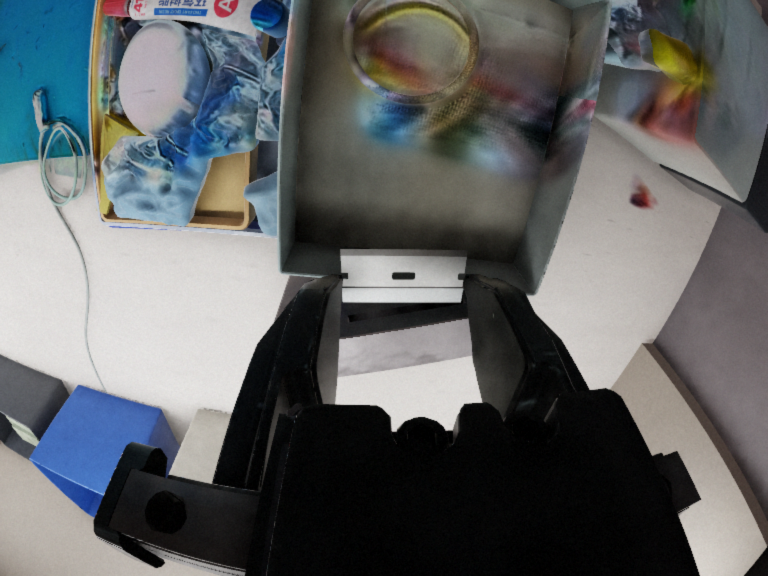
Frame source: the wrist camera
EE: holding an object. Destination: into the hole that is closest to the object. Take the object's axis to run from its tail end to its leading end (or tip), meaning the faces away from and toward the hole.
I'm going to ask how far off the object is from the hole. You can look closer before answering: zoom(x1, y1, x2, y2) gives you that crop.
zoom(270, 200, 470, 400)
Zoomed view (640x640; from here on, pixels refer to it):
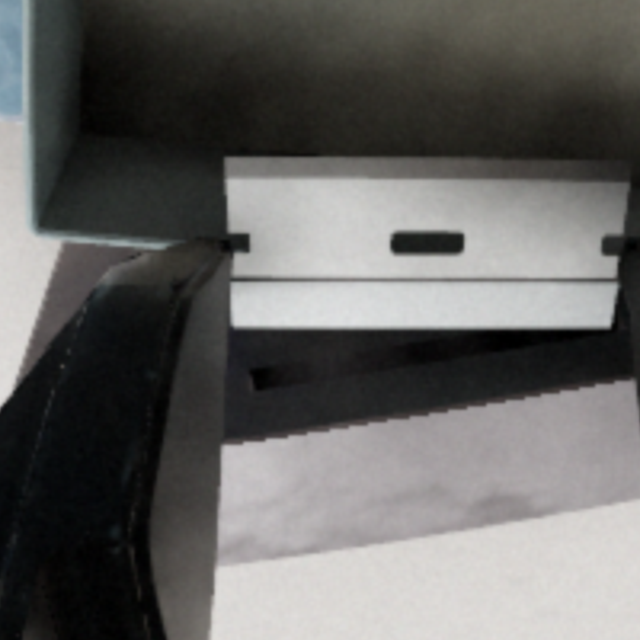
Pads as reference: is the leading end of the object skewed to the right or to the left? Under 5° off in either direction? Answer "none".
none
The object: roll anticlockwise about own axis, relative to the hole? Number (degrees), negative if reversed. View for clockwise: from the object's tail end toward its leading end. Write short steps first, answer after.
Across its leading end, its midline runs from [233, 326] to [609, 327]
Matched to the hole, that would run from [232, 332] to [606, 321]
So it's rolled about 3° clockwise
Answer: -3
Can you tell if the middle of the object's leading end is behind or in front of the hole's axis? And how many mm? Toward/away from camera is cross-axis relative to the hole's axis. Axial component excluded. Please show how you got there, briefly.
Leading end at [423, 327], hole at [436, 350]
Gap along the axis ≈ 7.1 mm
Pushed straight in, it lands at [431, 381]
Its miss has a component of 29.7 px toward the viewer
Scale that way ≈ 5.58 px/mm
Offset = 29.7 / 5.58 = 5.3 mm
Answer: 5.3 mm in front
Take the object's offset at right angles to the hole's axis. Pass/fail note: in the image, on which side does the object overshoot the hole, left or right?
Left
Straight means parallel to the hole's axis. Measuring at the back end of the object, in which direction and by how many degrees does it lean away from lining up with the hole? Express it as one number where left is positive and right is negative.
-9°
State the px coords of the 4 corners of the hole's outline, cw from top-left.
[249, 369], [617, 308], [626, 329], [248, 392]
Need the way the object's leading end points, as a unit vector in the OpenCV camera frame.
[-0.01, 0.84, 0.55]
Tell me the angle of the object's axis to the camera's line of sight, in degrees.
55
